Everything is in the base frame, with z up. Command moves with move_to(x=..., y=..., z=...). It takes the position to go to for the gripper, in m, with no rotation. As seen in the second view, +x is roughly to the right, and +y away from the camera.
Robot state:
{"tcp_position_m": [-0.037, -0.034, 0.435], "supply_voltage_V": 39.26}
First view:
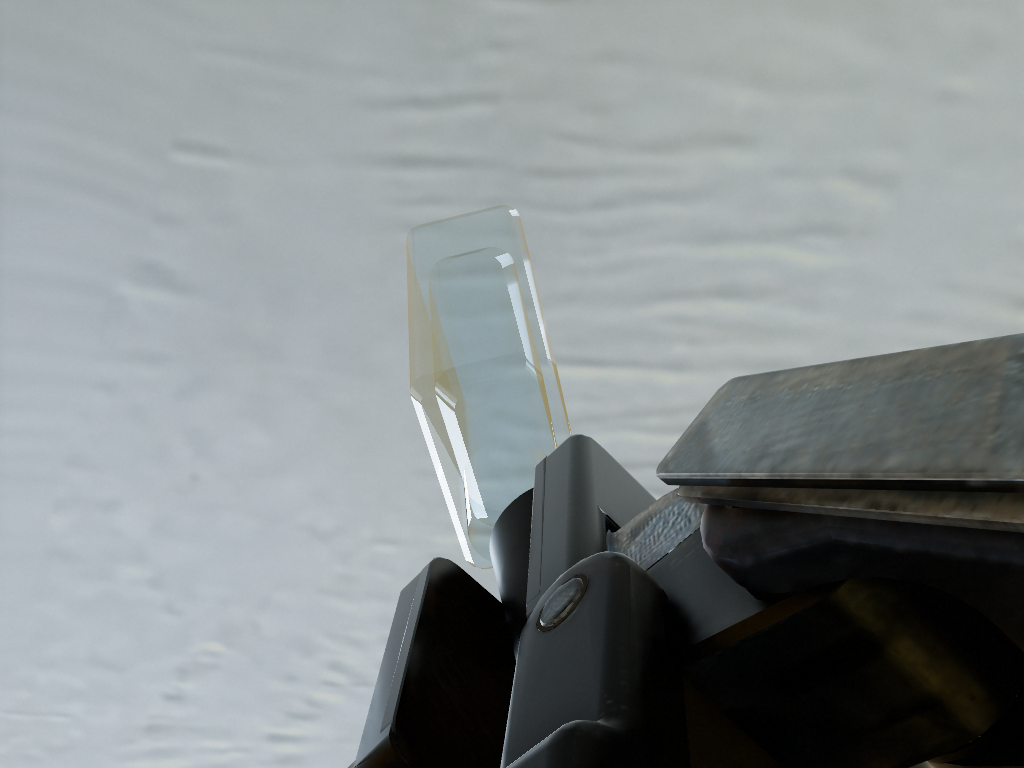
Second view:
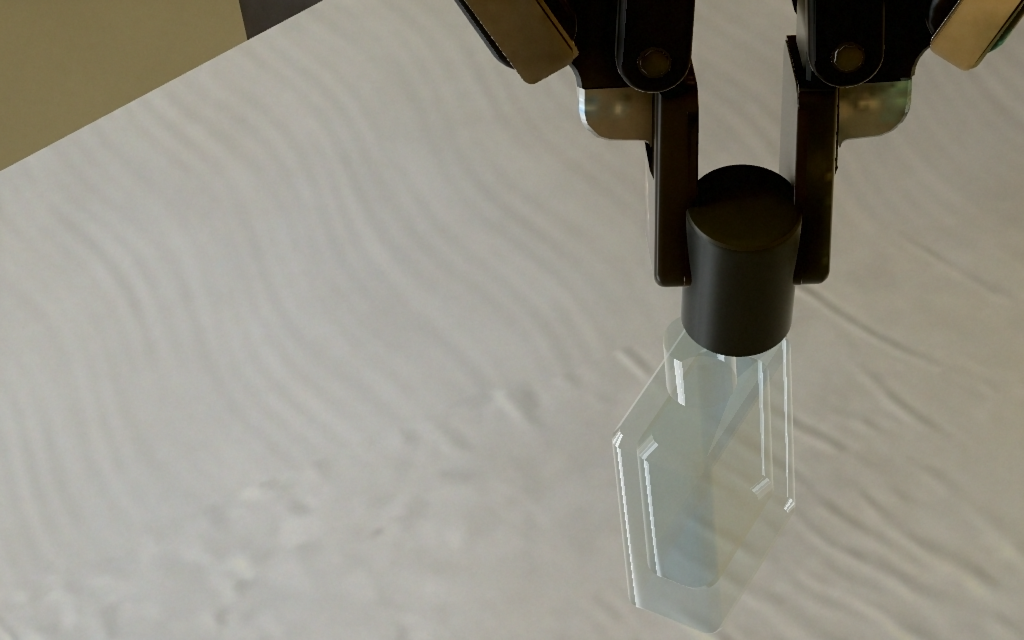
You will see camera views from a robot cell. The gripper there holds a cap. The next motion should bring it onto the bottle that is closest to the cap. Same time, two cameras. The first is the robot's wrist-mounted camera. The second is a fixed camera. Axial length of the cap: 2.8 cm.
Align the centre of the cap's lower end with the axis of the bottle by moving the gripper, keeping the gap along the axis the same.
move_to(x=-0.043, y=-0.032, z=0.435)
